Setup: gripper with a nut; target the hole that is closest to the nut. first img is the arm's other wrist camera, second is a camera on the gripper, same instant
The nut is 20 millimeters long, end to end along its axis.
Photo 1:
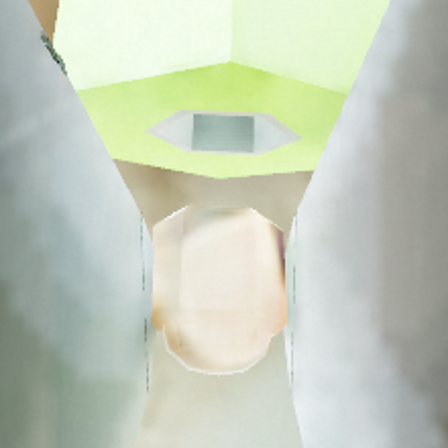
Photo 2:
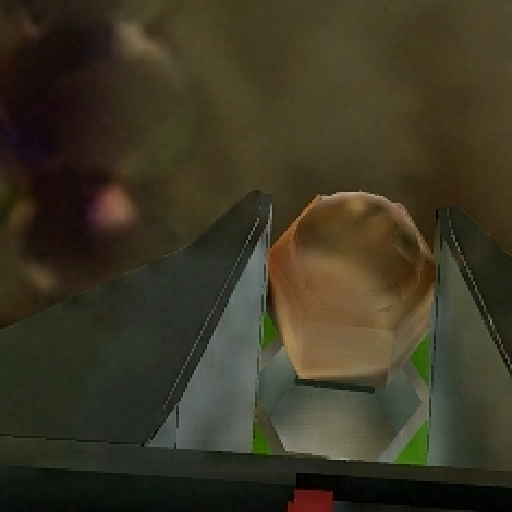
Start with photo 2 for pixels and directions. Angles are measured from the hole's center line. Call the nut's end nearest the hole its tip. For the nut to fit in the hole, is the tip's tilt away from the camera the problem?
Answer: Yes
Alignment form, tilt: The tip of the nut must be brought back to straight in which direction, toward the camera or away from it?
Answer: The tip must be brought back 8° toward the camera.
